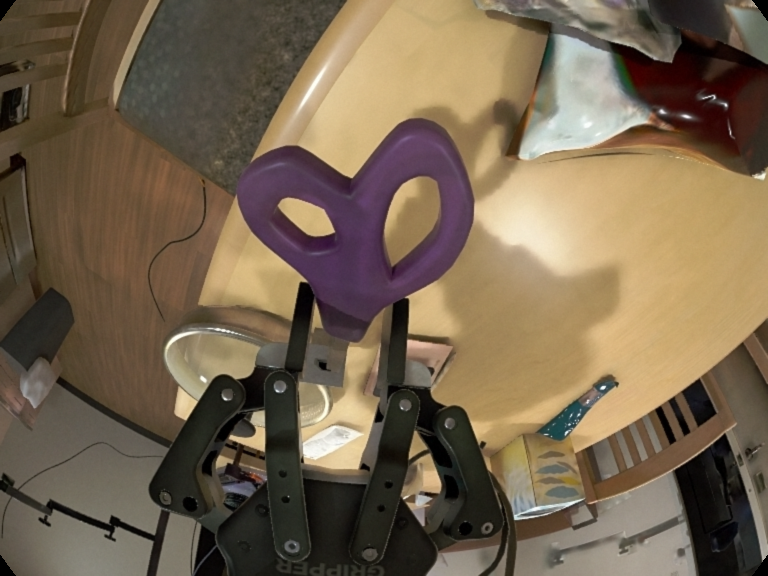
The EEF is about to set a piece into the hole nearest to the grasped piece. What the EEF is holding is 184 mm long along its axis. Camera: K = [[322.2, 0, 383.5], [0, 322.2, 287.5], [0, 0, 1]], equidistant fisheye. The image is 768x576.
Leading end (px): [333, 370]
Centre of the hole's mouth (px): [325, 365]
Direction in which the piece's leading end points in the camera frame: [-0.19, 0.53, 0.83]
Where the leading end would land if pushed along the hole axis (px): [333, 371]
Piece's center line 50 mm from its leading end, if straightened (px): [330, 366]
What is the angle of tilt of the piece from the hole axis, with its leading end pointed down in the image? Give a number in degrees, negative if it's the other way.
15.2
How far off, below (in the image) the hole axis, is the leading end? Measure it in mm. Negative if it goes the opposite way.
4.0
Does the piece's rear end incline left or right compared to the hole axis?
Right
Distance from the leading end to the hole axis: 6.9 mm
